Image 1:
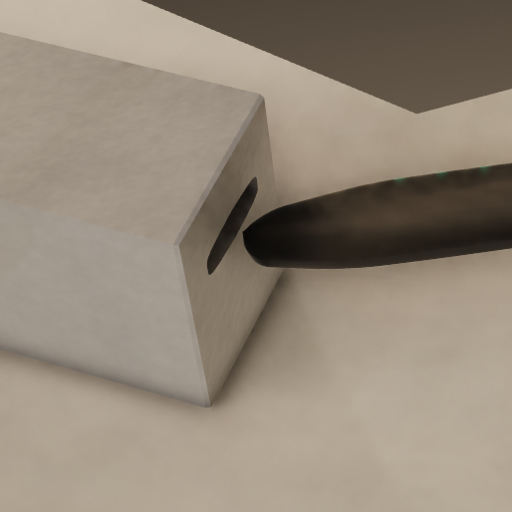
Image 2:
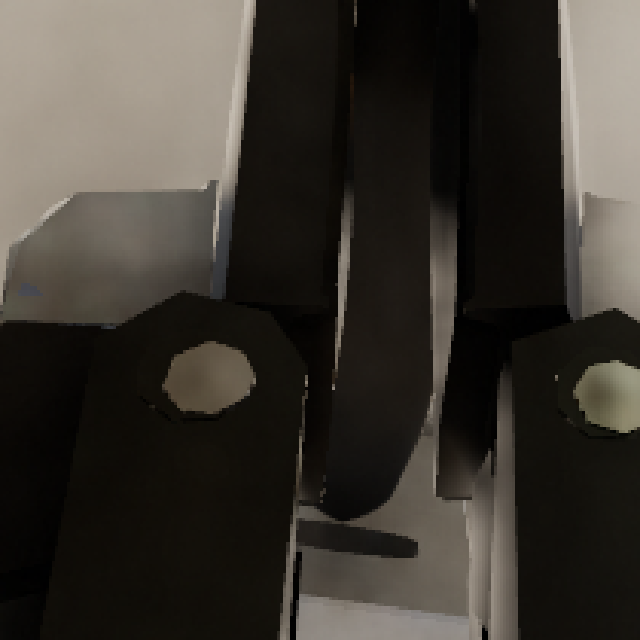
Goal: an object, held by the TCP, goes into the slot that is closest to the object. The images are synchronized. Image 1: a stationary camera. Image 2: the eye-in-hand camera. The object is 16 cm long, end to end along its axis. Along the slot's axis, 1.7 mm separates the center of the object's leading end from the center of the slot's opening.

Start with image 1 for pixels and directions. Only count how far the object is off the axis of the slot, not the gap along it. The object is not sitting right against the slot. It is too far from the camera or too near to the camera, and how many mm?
Too far from the camera, by 1.4 mm.
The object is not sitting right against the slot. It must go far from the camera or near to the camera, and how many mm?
Near to the camera, by 1.4 mm.
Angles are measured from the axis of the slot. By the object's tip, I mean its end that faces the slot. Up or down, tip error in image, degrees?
Down 19°
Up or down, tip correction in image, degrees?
Up 19°
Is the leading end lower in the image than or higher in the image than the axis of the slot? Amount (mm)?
lower, 1.3 mm
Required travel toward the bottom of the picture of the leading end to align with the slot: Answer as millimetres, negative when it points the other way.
-1.3
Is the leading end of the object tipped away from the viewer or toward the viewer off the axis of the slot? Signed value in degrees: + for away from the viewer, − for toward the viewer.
14
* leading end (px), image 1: [247, 240]
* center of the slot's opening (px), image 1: [232, 225]
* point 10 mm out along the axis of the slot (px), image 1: [312, 245]
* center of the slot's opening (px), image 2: [339, 537]
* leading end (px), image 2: [343, 510]
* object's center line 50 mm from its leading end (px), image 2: [384, 121]
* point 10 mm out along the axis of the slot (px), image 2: [360, 442]
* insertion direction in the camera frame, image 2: [-0.21, 0.91, 0.37]
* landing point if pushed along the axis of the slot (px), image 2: [340, 525]
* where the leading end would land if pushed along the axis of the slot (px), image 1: [234, 237]
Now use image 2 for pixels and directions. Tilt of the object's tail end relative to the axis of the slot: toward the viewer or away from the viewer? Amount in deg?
toward, 23°
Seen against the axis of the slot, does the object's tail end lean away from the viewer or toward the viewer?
toward
